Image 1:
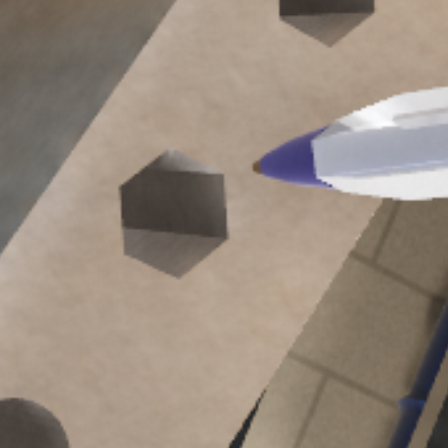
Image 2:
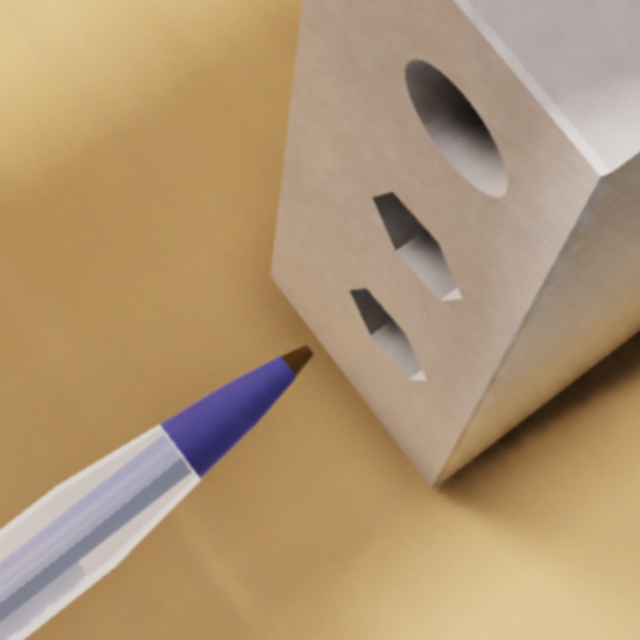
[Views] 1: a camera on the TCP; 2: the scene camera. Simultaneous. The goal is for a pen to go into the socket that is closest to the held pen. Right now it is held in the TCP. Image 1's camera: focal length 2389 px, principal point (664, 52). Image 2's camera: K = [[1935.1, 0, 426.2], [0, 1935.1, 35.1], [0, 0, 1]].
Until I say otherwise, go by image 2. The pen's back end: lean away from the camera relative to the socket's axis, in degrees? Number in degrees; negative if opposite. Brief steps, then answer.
Leading end at (311, 348)
20 mm back along its center line: (106, 509)
If it were straight, that would be at (100, 500)
The difference has a component of 1.9 px farther from the camera
At about 0.99 px/mm, that's 1.9 / 0.99 = 1.9 mm
Its back end leans asin(1.9 / 20) = 5° that way, so its leading end points closer to the camera
=> 5
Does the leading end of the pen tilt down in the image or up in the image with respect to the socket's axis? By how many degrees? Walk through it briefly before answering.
Leading end at (311, 348)
20 mm back along its center line: (106, 509)
If it were straight, that would be at (100, 500)
The difference has a component of 11.2 px down in the image
At about 13.13 px/mm, that's 11.2 / 13.13 = 0.9 mm
Its back end leans asin(0.9 / 20) = 3° that way, so its leading end points up in the image
=> Up, 3 degrees
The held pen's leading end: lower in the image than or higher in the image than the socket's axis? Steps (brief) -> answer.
Leading end at (311, 348), socket at (416, 247)
Gap along the axis ≈ 10.6 mm
Pushed straight in, it lands at (416, 272)
Its miss has a component of 20.9 px down in the image
Scale that way ≈ 12.5 px/mm
Offset = 20.9 / 12.5 = 1.7 mm
=> Lower
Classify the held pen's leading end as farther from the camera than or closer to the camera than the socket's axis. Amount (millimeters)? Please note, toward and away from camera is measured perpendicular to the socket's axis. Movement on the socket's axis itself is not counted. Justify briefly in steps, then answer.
Image 2: leading end at (311, 348), socket at (416, 247)
Image 1: leading end at (256, 167), socket at (174, 213)
Let g be the gap along the axis, d the offset away from image 2's camera, and s the offset downward in image 2
s ≈ 1.7 mm
In image 2 it looks 11.4 mm out along the axis: 0.96 g + 0.27 d = 11.4
In image 1 it looks -4.5 mm across the axis (down is positive): -0.76 d - 0.65 s = -4.5
Solving: g = 10.6 mm, d = 4.5 mm
=> Farther, 4.5 mm
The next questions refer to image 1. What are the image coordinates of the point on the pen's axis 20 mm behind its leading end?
(389, 149)
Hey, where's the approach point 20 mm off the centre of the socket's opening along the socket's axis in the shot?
(288, 223)
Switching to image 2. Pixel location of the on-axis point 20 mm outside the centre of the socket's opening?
(209, 395)
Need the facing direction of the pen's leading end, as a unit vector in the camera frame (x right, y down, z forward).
[0.78, -0.58, 0.25]
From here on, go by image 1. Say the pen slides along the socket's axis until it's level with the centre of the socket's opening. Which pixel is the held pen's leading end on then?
(197, 163)
